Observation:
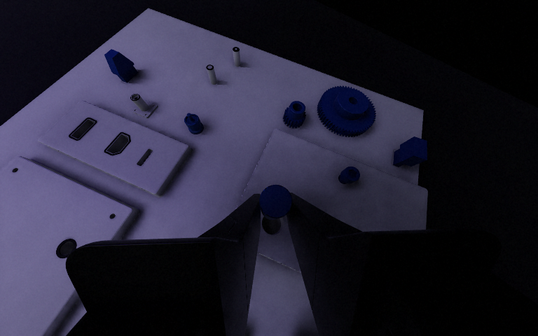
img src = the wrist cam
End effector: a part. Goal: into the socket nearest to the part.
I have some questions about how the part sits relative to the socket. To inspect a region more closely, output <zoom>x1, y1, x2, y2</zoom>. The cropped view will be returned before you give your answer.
<zoom>230, 170, 330, 270</zoom>
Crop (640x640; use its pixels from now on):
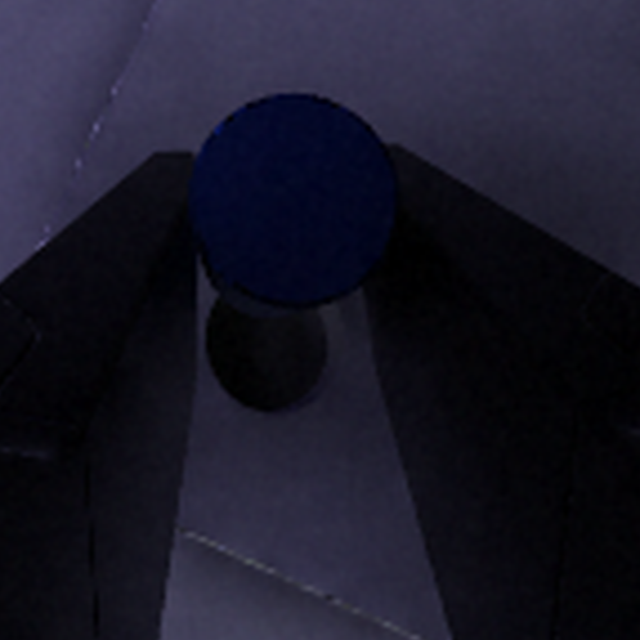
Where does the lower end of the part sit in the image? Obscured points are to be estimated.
[268, 247]
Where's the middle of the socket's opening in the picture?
[275, 337]
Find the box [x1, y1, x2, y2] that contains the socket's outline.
[206, 267, 344, 412]
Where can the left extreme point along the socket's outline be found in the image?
[205, 337]
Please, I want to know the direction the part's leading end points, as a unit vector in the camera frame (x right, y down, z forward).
[-0.02, 0.31, 0.95]
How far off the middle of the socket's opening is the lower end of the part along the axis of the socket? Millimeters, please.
Unclear from nearly end-on: roughly 0 to 11 mm. A look from the side would settle it.
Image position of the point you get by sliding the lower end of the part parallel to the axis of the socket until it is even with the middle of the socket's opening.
[263, 253]
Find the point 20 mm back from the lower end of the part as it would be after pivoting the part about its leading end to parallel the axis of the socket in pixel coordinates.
[288, 222]
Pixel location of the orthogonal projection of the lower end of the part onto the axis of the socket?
[281, 335]
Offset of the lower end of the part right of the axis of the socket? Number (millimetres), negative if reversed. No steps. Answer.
-1.4
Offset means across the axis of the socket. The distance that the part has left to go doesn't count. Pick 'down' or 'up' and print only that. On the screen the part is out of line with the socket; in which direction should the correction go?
down
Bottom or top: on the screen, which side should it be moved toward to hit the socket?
bottom
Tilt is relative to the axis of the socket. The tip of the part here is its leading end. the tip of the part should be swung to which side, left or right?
left
